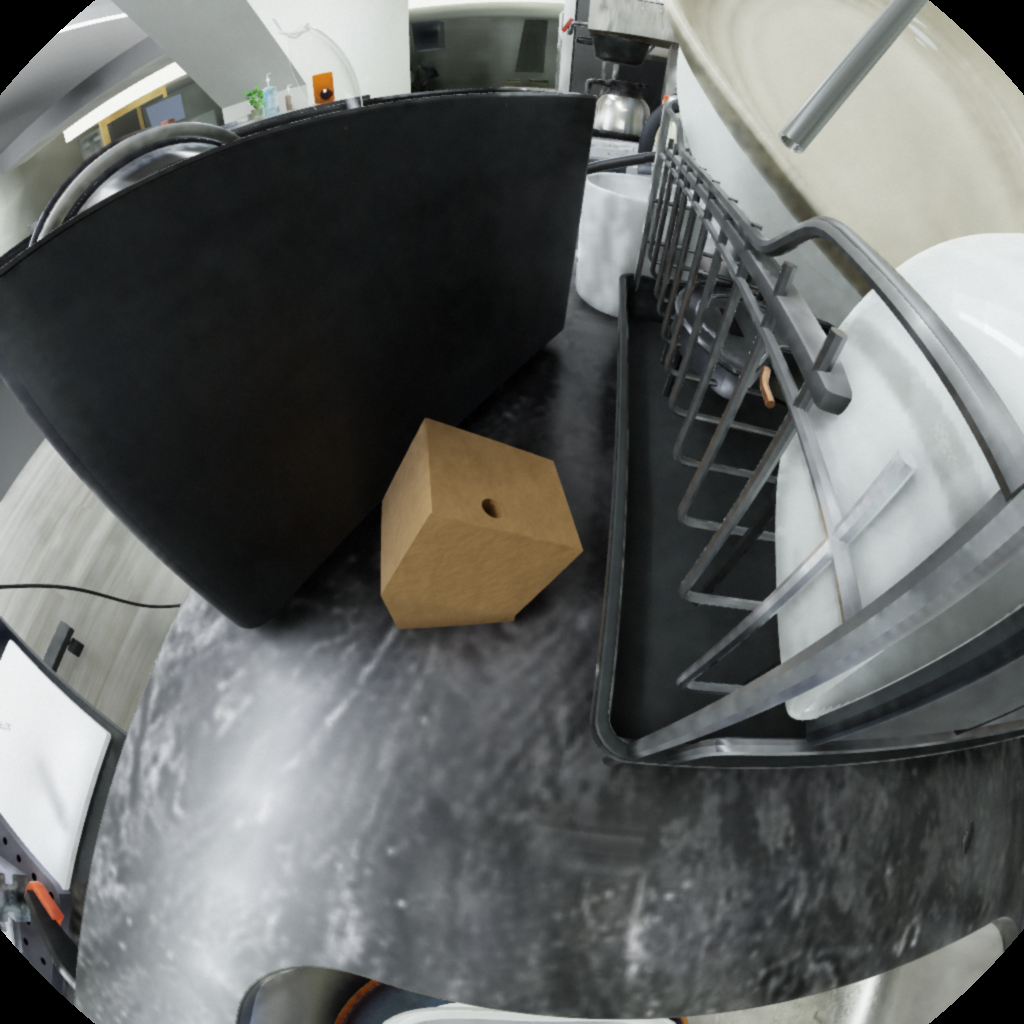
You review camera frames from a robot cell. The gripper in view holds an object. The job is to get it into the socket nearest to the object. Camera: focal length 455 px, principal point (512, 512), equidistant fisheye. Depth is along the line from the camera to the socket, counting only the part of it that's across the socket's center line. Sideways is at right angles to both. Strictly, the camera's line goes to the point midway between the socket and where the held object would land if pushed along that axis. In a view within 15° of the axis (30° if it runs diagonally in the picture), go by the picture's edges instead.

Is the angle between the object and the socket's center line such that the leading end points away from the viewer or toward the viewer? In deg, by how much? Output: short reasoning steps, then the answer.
If it were straight, the object would be seen about 112° from end-on
It's seen about 114° from end-on
Its rear end leans 114 - 112 = 2° away from the viewer, so its leading end points toward the viewer
Answer: Toward, 2°

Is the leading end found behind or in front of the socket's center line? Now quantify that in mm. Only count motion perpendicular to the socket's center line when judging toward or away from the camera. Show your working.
Leading end at (790, 143), socket at (493, 508)
Gap along the axis ≈ 123.2 mm
Pushed straight in, it lands at (500, 509)
Its miss has a component of 3.8 px away from the viewer
Scale that way ≈ 2.07 px/mm
Offset = 3.8 / 2.07 = 1.8 mm
Answer: Behind, 1.8 mm
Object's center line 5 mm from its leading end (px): (801, 129)
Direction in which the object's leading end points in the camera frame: [-0.53, 0.64, 0.56]
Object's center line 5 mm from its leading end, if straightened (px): (801, 129)
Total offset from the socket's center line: 2.7 mm
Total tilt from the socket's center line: 3°
